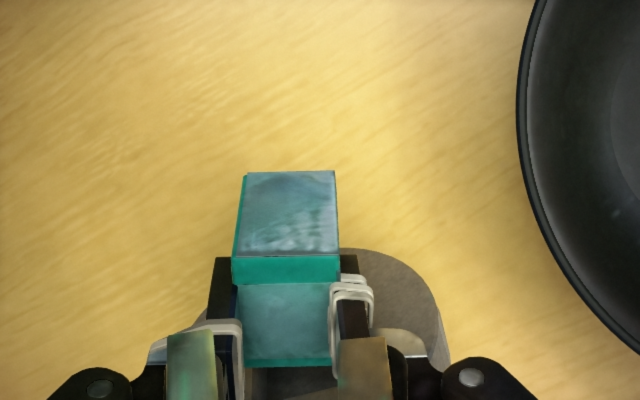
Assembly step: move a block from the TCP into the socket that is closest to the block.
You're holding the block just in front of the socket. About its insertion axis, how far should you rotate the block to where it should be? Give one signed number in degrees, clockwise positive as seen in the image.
-2°
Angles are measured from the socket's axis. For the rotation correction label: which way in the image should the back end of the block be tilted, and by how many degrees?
Left, 15°
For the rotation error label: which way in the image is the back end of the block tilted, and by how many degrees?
Right, 15°
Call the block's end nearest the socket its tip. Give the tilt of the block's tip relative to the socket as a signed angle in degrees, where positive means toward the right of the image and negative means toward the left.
-15°
